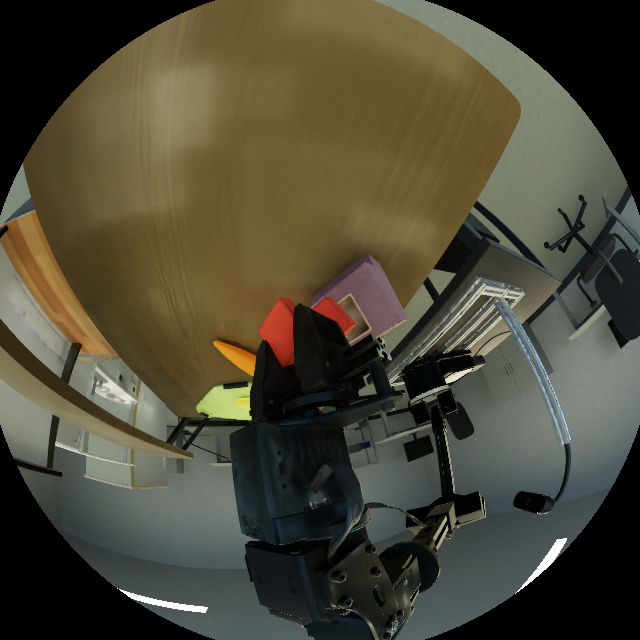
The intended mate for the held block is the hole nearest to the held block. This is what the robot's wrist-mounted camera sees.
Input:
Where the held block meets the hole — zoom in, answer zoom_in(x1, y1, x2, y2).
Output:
zoom_in(240, 230, 420, 410)
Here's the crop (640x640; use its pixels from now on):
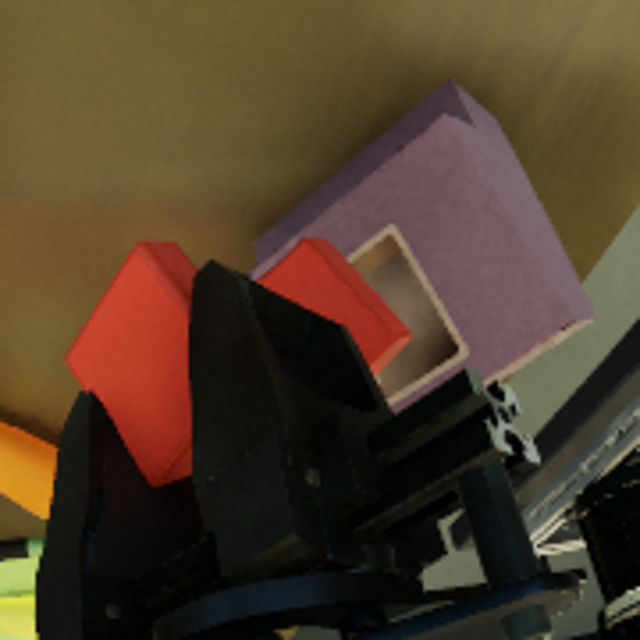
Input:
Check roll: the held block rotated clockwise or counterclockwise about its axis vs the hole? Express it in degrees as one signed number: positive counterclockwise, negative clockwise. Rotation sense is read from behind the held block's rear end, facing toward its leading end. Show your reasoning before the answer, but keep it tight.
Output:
Across its leading end, its midline runs from (288, 282) to (372, 381)
Matched to the hole, that would run from (296, 273) to (363, 389)
So it's rolled about 12° counterclockwise
=> +12
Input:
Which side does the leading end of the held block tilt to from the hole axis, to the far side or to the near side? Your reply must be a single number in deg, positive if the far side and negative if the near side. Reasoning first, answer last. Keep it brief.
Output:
Leading end at (329, 330)
50 mm back along its center line: (174, 363)
If it were straight, that would be at (174, 346)
The difference has a component of 1.7 px to the far side
At about 4.3 px/mm, that's 1.7 / 4.3 = 0.4 mm
Its rear end leans asin(0.4 / 50) = 0° that way
=> 0
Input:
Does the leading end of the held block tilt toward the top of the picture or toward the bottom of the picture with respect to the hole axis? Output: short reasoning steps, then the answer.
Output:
Leading end at (329, 330)
50 mm back along its center line: (174, 363)
If it were straight, that would be at (174, 346)
The difference has a component of 16.6 px toward the bottom of the picture
At about 5.88 px/mm, that's 16.6 / 5.88 = 2.8 mm
Its rear end leans asin(2.8 / 50) = 3° that way, so its leading end points toward the top of the picture
=> Up
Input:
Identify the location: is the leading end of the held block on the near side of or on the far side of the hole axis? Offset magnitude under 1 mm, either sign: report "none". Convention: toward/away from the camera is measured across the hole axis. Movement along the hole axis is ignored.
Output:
Near side
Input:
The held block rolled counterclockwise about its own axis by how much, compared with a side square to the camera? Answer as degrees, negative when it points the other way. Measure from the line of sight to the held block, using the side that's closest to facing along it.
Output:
+33
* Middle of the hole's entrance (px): (373, 327)
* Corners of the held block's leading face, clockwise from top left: (326, 233), (416, 334), (332, 424), (252, 327)
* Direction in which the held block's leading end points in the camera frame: [0.57, -0.10, 0.81]
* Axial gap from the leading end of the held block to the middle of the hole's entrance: 26.8 mm
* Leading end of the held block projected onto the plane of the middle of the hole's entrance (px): (386, 324)
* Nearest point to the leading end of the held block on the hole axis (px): (315, 333)
